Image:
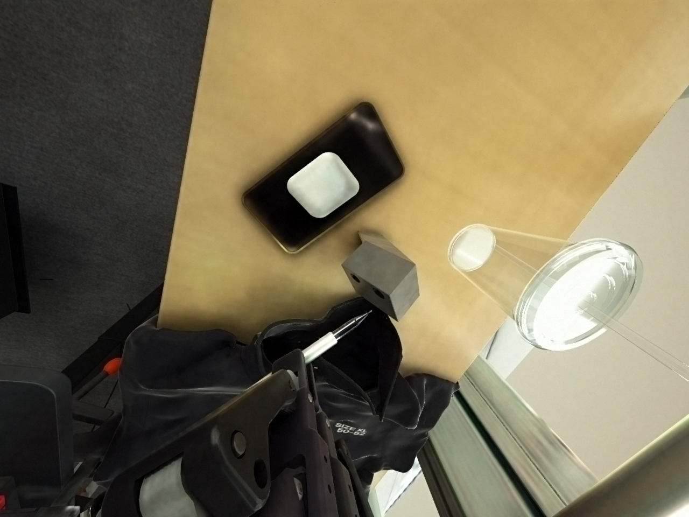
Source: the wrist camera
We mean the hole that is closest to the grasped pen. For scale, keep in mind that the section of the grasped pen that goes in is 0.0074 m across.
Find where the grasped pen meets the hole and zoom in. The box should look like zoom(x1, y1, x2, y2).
zoom(330, 250, 430, 350)
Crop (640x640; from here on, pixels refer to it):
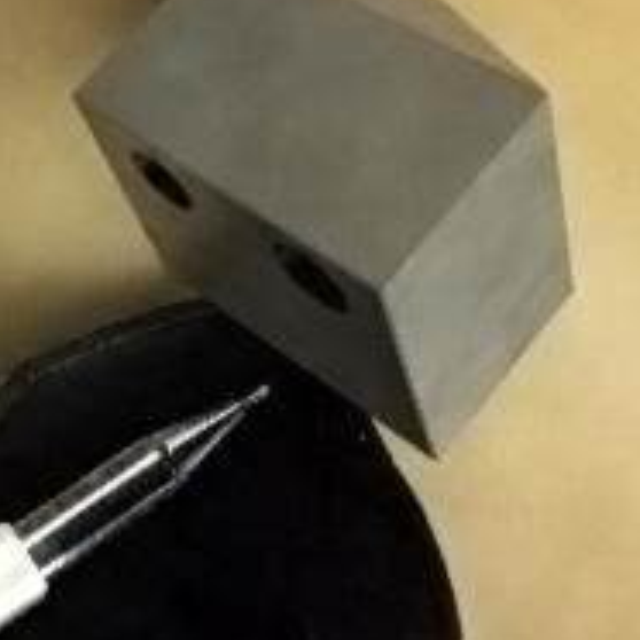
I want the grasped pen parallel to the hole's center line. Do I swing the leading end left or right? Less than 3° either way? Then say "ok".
Left
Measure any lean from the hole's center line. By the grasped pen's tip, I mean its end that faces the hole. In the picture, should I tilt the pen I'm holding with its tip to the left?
Yes
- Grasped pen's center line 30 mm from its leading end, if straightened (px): (98, 583)
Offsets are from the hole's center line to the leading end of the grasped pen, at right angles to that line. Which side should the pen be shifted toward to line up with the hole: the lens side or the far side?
the far side
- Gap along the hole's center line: 15.6 mm
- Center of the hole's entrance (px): (310, 278)
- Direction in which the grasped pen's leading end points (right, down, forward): [0.83, -0.51, 0.23]
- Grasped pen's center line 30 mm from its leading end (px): (59, 534)
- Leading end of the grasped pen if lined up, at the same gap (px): (231, 367)
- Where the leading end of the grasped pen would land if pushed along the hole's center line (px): (347, 294)
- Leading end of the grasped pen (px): (266, 388)
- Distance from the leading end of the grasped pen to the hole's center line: 7.1 mm
